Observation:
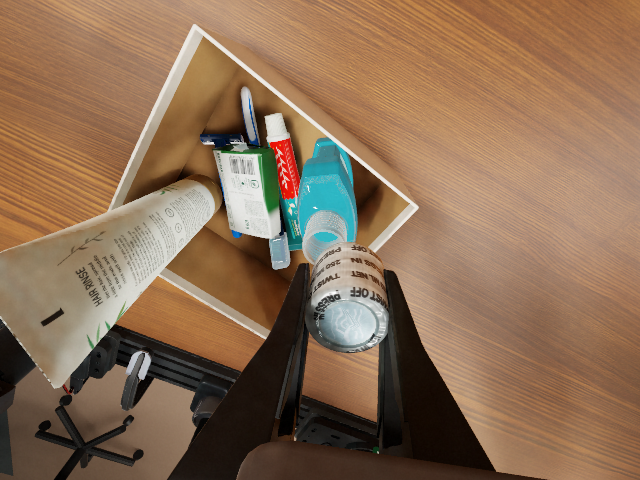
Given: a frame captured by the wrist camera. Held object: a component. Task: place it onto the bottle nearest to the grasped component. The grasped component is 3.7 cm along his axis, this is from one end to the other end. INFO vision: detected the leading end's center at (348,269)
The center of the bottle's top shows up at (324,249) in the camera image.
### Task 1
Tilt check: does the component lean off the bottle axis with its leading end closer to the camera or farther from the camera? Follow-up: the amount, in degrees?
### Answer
0°
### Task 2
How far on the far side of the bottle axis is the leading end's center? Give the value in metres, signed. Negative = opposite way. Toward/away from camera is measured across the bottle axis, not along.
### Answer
-0.0021
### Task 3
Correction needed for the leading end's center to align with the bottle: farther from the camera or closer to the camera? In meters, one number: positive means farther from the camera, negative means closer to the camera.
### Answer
0.0021
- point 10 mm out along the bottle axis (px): (322,258)
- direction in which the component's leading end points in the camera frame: [0.10, -0.45, 0.89]
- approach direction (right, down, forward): [0.07, -0.45, 0.89]
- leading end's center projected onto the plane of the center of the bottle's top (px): (347,246)
